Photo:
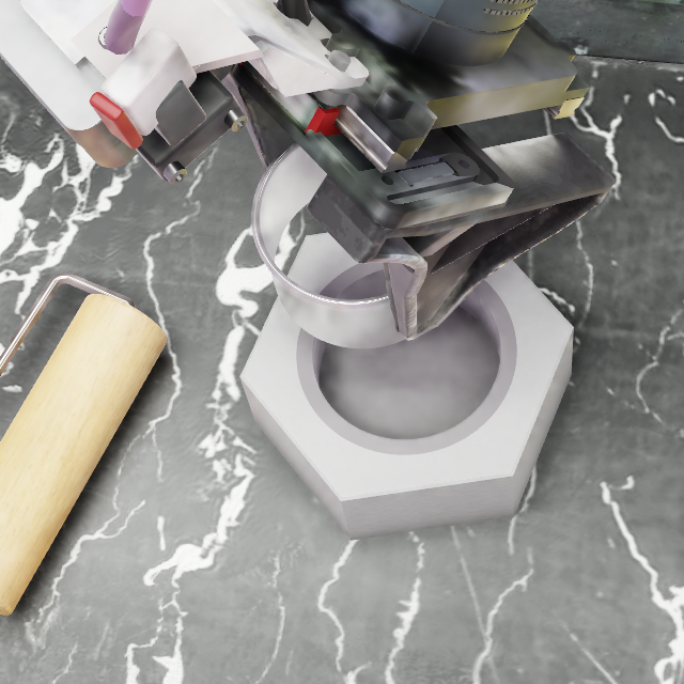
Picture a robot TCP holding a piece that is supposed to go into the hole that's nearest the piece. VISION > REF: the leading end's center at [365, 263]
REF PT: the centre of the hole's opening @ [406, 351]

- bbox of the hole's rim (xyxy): [312, 266, 500, 439]
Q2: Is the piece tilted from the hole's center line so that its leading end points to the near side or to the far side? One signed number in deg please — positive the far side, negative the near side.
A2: 0
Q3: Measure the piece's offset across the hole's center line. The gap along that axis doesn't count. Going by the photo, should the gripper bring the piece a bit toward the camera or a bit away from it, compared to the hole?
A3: A bit toward the camera, 19.5 mm.
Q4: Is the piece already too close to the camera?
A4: No
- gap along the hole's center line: 26.5 mm
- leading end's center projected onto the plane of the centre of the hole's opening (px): [371, 300]
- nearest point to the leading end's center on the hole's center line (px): [401, 316]
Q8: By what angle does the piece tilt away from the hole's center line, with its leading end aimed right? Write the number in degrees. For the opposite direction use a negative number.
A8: 0
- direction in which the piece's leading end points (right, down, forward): [0.09, 0.40, 0.91]
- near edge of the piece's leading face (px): [378, 347]
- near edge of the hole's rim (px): [420, 438]
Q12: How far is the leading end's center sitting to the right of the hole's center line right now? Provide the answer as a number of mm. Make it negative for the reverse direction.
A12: -8.2
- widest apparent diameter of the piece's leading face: 186 px
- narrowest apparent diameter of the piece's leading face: 165 px
